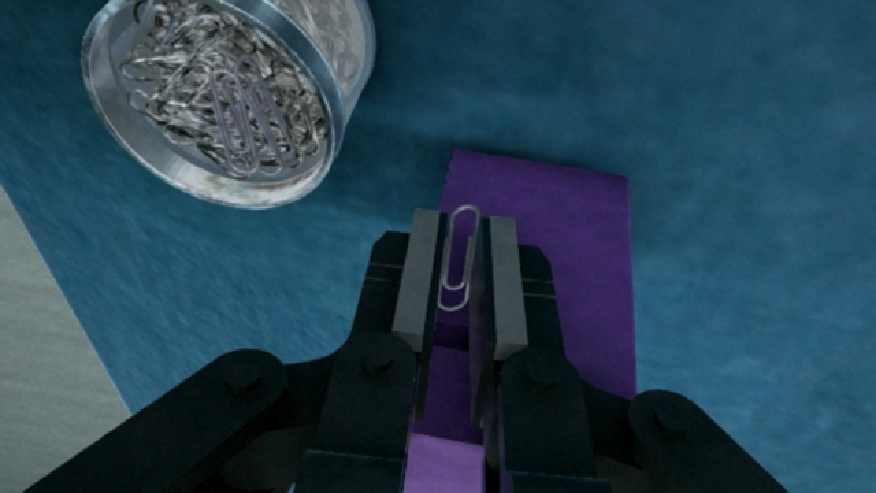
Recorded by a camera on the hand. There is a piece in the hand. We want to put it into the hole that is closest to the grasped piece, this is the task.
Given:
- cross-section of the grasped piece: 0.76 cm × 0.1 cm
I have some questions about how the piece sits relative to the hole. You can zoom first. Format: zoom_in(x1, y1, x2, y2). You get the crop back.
zoom_in(370, 200, 570, 400)
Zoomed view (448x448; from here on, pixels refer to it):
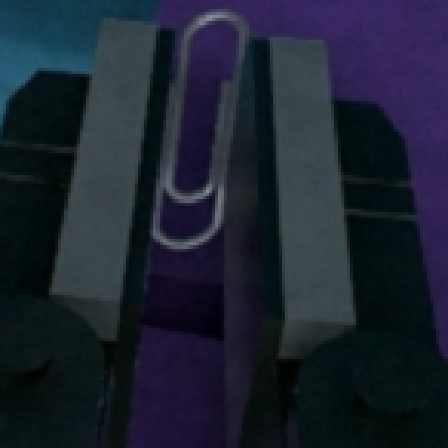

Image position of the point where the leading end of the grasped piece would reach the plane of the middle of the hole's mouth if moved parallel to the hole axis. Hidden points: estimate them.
[181, 252]

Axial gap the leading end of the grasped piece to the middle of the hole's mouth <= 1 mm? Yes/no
yes

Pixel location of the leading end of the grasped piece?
[182, 247]

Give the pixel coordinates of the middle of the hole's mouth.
[198, 308]

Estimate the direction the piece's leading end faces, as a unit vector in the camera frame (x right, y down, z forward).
[-0.09, 0.80, 0.59]

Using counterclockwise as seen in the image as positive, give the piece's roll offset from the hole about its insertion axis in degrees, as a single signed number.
20

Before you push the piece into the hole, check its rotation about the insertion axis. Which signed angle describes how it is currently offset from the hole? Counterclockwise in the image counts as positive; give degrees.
+20°

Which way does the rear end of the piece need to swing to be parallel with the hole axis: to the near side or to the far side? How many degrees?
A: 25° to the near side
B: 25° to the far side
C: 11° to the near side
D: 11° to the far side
C

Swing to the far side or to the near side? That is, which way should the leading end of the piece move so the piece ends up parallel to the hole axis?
far side

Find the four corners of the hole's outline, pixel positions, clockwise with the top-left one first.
[139, 271], [266, 293], [259, 346], [128, 323]

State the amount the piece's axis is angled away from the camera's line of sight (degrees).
48°

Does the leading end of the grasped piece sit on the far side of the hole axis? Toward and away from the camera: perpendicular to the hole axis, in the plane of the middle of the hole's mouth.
yes

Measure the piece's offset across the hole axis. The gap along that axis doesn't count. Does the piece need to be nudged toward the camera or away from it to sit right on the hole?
Toward it

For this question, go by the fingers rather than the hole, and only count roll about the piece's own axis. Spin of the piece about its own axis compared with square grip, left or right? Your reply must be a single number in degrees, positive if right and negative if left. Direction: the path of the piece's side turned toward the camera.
15

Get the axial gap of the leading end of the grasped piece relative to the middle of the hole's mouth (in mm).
1 mm
